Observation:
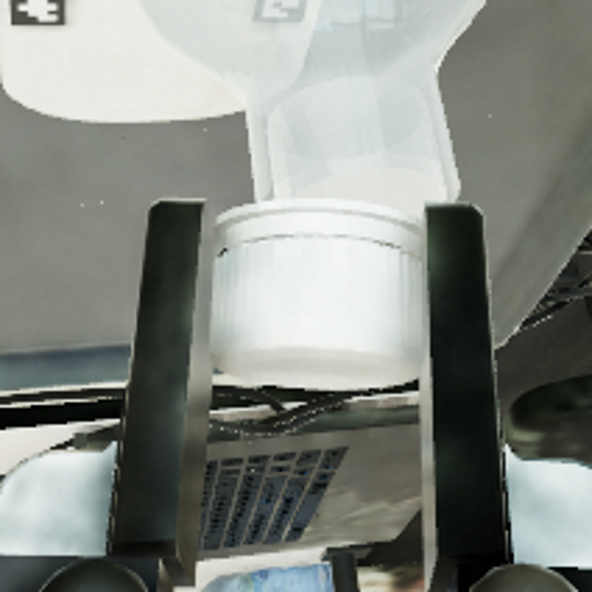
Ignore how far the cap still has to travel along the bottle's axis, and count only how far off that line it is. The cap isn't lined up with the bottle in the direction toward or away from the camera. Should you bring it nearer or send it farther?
Farther

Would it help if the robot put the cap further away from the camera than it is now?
Yes

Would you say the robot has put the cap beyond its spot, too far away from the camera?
No

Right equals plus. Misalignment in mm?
-6 mm

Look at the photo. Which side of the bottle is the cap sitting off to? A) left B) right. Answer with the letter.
A

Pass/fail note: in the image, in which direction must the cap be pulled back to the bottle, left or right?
Right

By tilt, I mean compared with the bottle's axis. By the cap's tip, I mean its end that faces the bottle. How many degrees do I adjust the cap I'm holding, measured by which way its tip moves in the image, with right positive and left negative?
-10°

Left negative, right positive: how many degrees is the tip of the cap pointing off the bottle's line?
10°

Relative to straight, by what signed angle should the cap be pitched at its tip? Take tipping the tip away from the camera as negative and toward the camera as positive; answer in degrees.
-6°

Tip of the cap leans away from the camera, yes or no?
No
